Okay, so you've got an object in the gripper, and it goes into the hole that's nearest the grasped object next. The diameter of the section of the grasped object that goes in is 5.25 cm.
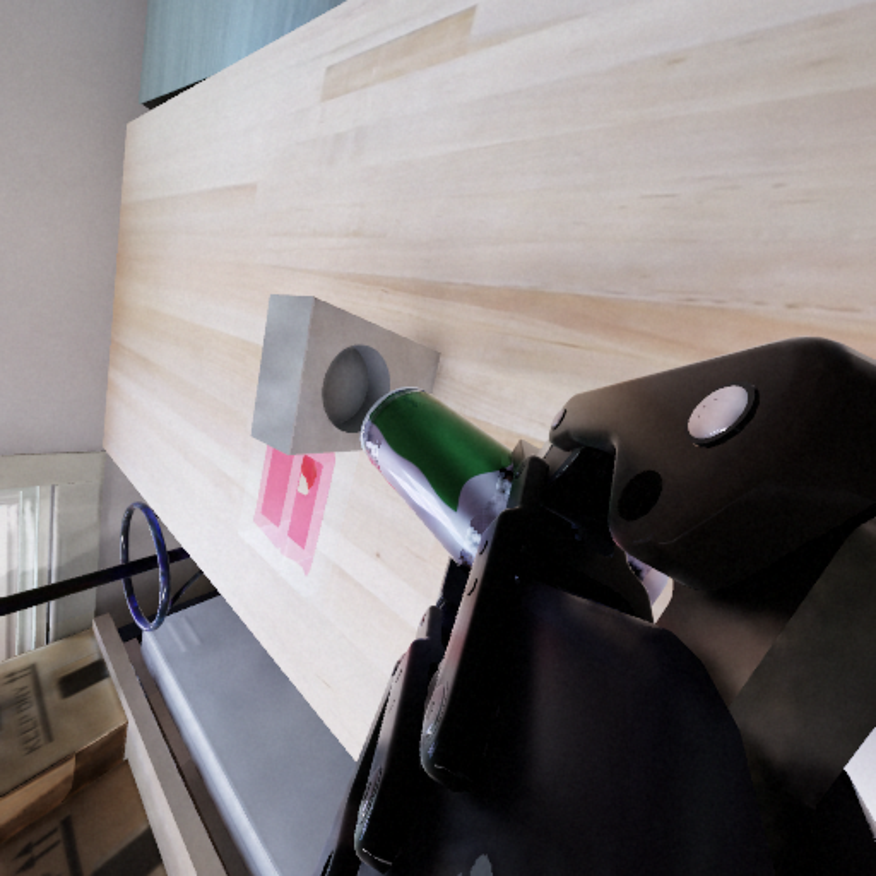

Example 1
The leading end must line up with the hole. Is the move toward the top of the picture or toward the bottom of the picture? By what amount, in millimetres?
14 mm up
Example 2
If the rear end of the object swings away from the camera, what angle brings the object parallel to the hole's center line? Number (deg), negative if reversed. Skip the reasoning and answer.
+11
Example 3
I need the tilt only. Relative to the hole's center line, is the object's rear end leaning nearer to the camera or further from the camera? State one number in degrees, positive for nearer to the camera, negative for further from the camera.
+11
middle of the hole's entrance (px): (360, 390)
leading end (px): (399, 426)
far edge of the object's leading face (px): (427, 435)
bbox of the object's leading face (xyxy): [360, 386, 434, 462]
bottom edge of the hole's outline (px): (348, 432)
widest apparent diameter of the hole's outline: 89 px
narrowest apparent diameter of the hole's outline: 67 px
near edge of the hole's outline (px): (324, 378)
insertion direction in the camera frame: [-0.83, -0.26, 0.50]
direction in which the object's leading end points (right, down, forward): [-0.61, -0.50, 0.61]
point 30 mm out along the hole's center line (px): (395, 399)
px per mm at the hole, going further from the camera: 1.2
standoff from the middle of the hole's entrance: 37 mm
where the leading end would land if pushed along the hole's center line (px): (356, 412)
